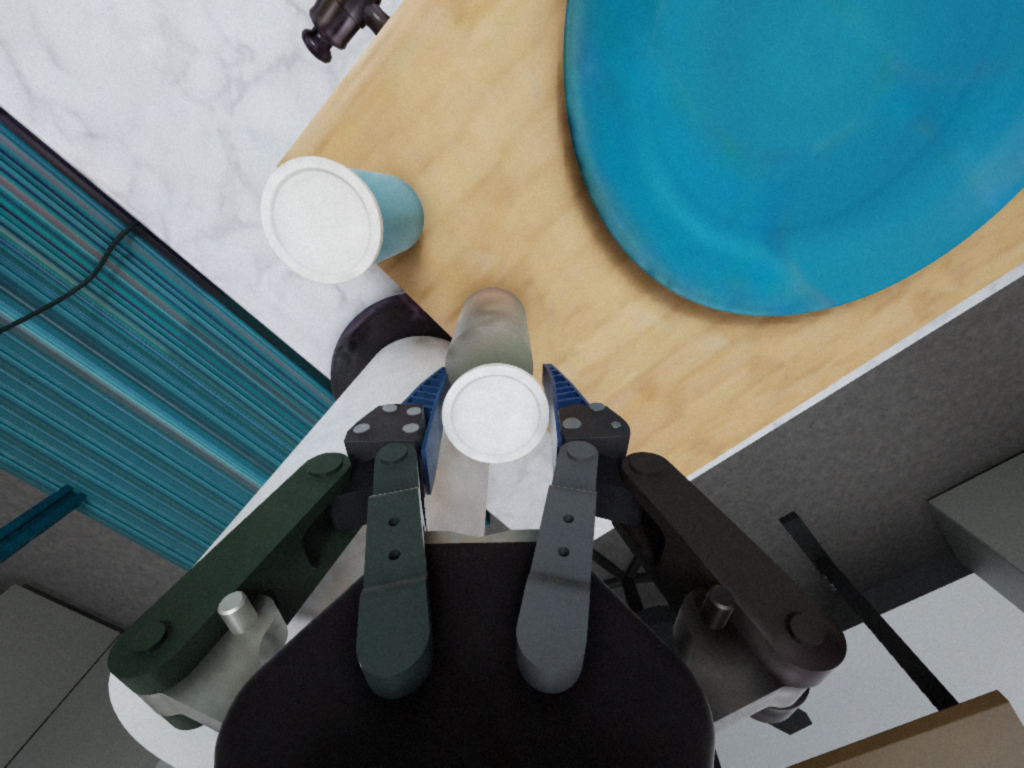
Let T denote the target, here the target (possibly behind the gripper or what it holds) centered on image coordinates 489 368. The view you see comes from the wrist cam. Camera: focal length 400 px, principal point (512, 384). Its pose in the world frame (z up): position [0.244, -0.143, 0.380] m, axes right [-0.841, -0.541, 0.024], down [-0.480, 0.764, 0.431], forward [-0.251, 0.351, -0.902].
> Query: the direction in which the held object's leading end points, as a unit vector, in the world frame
[-0.04, 0.05, -1.00]
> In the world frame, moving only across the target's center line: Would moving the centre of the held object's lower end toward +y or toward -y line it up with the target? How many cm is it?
-y, 0.69 cm
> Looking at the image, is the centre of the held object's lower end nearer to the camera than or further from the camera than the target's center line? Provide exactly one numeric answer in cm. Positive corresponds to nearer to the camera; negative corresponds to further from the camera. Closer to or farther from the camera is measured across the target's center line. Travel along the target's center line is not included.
-1.00
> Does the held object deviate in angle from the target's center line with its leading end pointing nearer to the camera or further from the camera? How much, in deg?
further, 4 degrees
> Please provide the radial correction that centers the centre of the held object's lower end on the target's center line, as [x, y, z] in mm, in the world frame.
[8.1, -6.9, 0.0]
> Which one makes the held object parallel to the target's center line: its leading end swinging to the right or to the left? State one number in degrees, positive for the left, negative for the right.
1
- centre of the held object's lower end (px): (496, 412)
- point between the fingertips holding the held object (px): (497, 372)
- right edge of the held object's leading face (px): (548, 414)
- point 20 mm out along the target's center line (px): (488, 388)
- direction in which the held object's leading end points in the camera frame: [-0.02, -0.37, 0.93]
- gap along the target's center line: 2.08 cm
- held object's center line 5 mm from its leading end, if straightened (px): (496, 418)
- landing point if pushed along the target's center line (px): (496, 389)
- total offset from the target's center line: 1.06 cm
